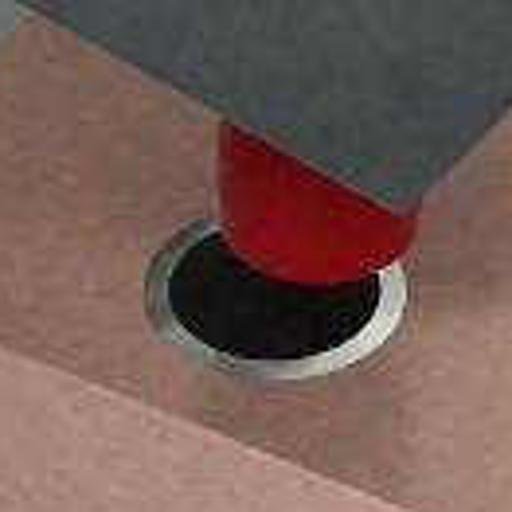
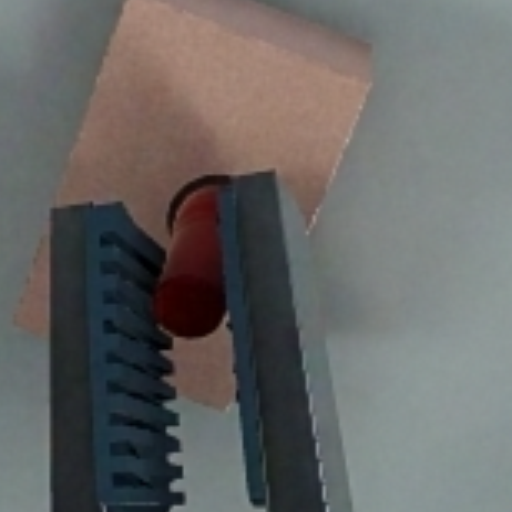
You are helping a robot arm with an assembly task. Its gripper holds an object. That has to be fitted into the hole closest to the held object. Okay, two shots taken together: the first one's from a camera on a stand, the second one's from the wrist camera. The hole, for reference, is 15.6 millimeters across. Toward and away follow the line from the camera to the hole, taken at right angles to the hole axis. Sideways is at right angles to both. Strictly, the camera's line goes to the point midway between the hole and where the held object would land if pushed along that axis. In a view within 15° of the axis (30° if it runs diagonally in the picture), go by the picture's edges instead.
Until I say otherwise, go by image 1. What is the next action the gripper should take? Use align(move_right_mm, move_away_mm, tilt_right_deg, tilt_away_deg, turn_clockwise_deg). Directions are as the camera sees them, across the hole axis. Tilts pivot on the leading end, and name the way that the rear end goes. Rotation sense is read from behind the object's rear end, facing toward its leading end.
align(-3.2, 1.6, 1, 1, 0)
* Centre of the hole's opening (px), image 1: (275,286)
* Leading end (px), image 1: (320,216)
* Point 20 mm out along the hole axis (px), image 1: (273,58)
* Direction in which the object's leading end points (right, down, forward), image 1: [-0.05, 0.73, 0.68]
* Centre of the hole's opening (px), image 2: (220,224)
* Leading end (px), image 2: (219,223)
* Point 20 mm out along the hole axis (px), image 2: (201,269)
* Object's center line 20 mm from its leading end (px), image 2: (201,272)
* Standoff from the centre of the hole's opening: 8 mm
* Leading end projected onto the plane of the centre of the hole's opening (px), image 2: (226,207)
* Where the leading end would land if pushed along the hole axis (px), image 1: (319,300)

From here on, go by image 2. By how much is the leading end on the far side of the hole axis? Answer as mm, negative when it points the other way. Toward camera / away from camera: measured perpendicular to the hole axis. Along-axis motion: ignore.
-4
